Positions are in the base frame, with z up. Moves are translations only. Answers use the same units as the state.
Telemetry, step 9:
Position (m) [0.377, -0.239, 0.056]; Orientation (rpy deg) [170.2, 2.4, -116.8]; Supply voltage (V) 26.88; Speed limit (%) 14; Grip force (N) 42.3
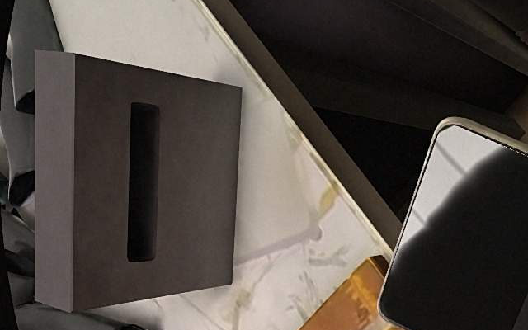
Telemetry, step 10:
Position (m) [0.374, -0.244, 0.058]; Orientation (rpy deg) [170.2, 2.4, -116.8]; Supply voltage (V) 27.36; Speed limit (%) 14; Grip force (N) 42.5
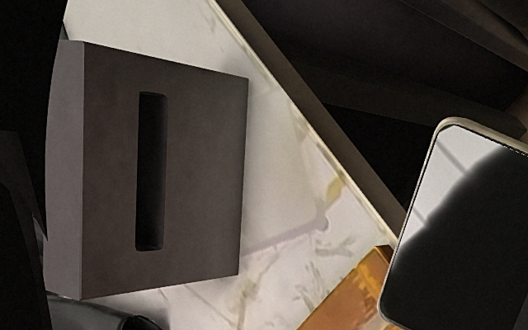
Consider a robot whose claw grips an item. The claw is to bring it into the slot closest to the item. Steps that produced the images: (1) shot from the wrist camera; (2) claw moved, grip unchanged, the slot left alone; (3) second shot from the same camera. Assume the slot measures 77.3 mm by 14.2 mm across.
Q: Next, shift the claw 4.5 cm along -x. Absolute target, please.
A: [0.329, -0.244, 0.058]
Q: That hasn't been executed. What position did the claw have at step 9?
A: [0.377, -0.239, 0.056]
